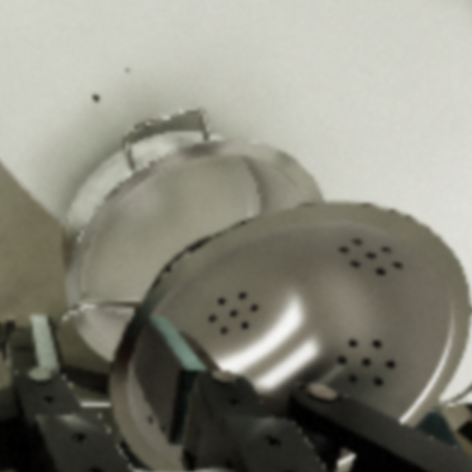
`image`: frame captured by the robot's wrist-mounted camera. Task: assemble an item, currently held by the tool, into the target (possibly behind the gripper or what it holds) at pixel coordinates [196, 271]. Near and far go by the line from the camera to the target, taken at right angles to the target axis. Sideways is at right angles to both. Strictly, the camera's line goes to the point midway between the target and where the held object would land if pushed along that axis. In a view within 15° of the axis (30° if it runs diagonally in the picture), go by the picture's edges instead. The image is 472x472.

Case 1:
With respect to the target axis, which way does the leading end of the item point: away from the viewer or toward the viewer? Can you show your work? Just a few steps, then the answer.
If it were straight, the item would be seen about 43° from end-on
It's seen about 37° from end-on
Its back end leans 43 - 37 = 6° toward the viewer, so its leading end points away from the viewer
Answer: away
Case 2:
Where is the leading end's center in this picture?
[224, 303]
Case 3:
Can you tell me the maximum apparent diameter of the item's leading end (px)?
169 px
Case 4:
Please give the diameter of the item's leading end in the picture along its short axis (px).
131 px
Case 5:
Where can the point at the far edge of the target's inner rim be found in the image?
[254, 336]
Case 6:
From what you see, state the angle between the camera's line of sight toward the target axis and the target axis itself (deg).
39 degrees
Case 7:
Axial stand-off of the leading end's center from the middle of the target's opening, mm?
18.4 mm
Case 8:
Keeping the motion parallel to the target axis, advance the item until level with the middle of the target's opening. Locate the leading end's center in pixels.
[201, 278]
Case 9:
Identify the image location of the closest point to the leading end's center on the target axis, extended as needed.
[219, 296]
